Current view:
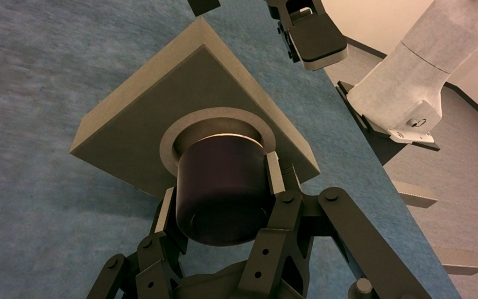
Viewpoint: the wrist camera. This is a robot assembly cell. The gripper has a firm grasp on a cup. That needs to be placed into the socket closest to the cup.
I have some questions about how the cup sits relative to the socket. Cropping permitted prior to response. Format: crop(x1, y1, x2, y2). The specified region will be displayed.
crop(100, 50, 300, 250)
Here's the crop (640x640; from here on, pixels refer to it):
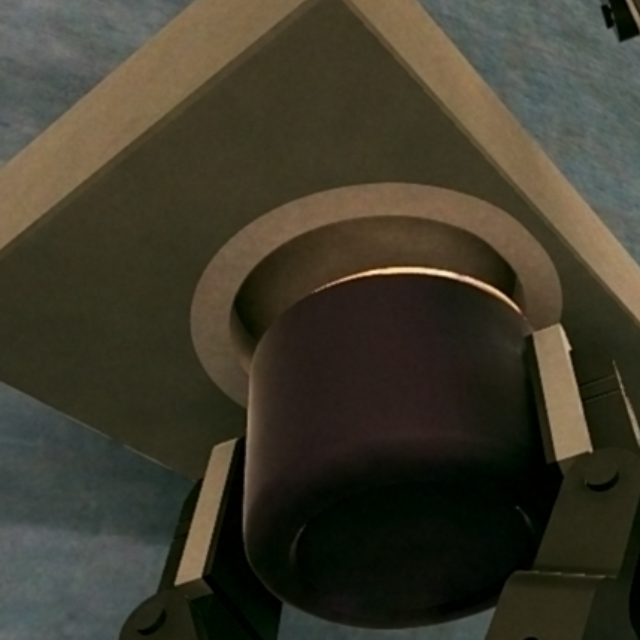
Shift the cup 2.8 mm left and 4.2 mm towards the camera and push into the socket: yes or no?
No. Swing the cup's rear end 4° away from the camera, pivoting on its leading end. Then make that move, and guide it straight in.
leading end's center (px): (400, 373)
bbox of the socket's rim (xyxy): [229, 215, 526, 419]
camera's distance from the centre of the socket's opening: 18.8 cm
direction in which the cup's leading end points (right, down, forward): [-0.10, -0.68, 0.73]
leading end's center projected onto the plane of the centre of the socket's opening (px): (396, 340)
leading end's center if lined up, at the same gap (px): (384, 361)
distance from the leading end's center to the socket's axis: 5.1 mm
